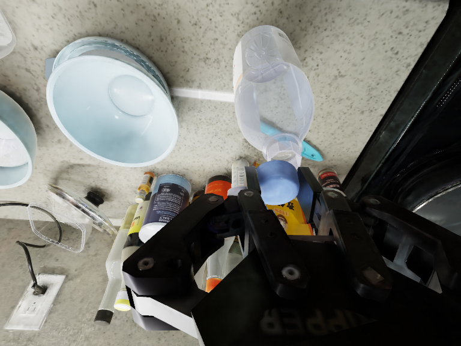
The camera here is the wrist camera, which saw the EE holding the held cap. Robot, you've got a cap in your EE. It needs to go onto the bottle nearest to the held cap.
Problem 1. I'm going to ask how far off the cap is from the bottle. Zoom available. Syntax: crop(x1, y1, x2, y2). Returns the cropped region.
crop(220, 130, 320, 230)
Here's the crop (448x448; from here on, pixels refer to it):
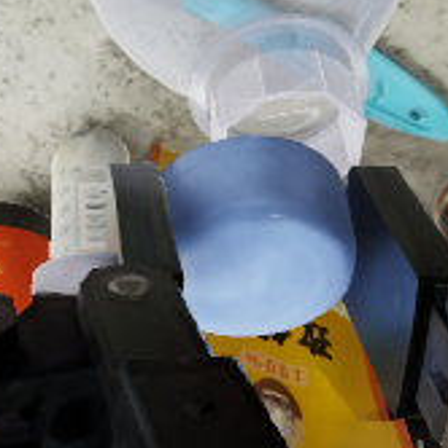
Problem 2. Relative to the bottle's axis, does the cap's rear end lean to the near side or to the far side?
far side
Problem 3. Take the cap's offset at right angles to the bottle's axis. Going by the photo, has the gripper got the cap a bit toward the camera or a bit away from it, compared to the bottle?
A bit toward the camera, 5.7 mm.
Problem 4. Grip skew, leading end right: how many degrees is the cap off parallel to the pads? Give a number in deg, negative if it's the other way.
0
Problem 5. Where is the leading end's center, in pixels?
(242, 207)
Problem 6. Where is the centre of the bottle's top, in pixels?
(289, 147)
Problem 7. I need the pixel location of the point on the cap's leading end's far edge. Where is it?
(256, 269)
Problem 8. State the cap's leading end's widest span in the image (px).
204
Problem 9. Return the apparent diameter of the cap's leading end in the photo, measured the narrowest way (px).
135
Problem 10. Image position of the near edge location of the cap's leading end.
(227, 136)
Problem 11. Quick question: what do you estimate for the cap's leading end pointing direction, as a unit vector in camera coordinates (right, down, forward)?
[0.01, -0.72, 0.70]
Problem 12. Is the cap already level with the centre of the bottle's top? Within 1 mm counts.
no
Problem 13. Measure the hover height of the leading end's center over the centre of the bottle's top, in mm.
17.9
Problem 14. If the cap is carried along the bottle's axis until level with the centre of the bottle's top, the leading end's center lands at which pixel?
(231, 133)
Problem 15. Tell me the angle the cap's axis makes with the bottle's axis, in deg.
2
